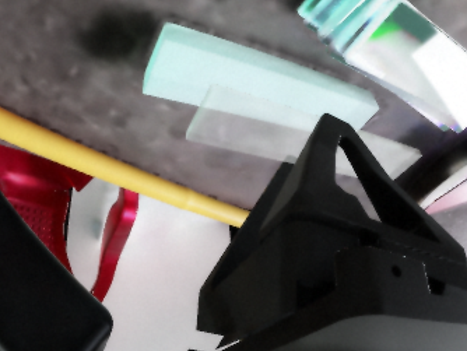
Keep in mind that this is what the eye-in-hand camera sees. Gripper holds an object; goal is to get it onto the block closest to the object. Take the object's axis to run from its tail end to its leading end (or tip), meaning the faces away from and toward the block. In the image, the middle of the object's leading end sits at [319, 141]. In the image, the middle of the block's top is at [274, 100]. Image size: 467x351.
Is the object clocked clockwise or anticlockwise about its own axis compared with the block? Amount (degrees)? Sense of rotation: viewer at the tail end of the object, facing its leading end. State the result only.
0°
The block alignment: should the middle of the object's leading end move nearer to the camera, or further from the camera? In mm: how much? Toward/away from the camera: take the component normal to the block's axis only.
Nearer, 10.4 mm
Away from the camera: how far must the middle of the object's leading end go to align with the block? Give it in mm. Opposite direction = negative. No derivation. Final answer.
-10.4
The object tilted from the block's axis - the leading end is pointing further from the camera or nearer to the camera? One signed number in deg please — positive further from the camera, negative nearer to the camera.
2
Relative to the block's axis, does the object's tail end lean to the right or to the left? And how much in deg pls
Left, 2°
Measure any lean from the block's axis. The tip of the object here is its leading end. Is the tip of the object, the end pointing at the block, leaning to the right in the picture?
Yes
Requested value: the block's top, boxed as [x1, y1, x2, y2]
[141, 38, 381, 142]
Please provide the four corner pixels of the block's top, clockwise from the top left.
[163, 38], [381, 108], [348, 142], [141, 94]
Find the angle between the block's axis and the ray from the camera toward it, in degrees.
46°
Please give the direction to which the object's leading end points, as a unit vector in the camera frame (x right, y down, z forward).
[-0.24, -0.79, 0.57]
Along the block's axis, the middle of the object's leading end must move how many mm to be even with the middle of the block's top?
24.2 mm
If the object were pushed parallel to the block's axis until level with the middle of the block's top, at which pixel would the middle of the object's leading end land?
[306, 104]
